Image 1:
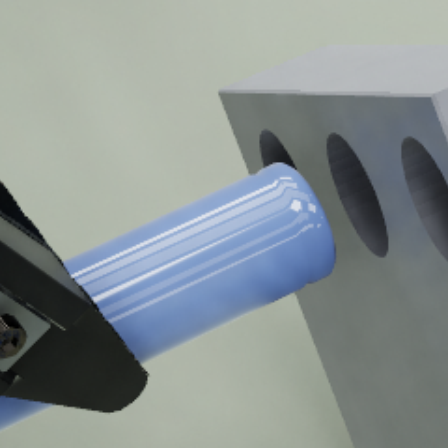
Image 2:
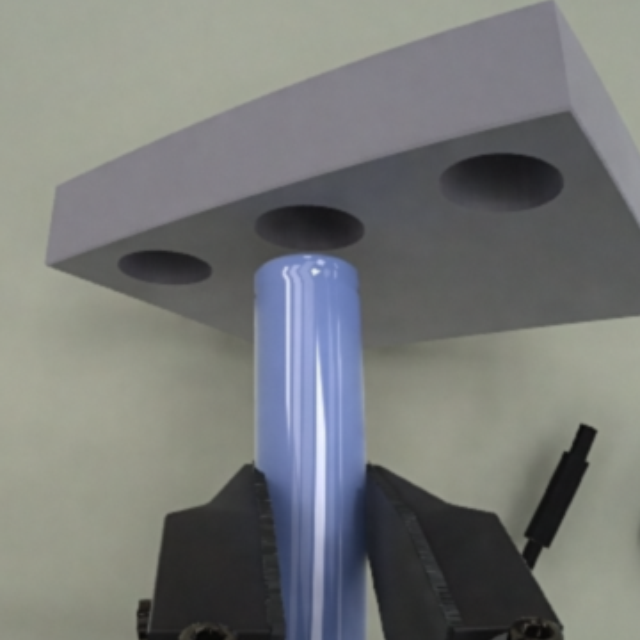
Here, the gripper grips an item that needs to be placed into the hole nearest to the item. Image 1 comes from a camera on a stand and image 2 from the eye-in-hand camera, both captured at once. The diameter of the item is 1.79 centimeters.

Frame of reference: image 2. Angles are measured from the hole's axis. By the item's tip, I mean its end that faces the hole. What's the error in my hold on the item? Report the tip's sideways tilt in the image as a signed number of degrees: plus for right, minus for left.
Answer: -4°
